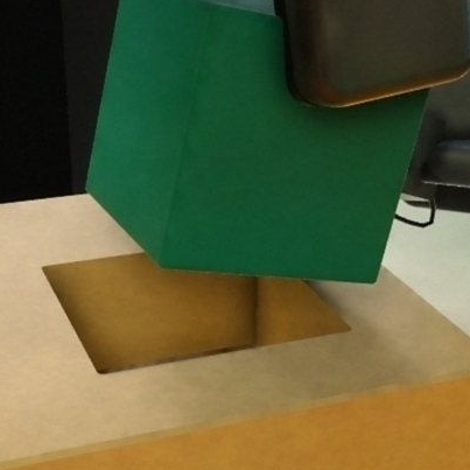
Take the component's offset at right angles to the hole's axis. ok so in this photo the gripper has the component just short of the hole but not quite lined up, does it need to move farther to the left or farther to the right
farther to the left
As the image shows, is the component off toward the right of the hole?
Yes
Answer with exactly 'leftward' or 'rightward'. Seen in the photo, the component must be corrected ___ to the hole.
leftward
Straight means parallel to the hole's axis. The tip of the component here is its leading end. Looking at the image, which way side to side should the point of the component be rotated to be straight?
Right
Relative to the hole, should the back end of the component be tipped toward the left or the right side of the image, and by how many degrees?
Toward the left side, 12 degrees
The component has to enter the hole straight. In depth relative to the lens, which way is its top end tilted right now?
Away from the lens
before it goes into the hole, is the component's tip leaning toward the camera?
yes
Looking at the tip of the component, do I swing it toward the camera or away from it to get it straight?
Away
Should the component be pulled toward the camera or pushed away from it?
pulled
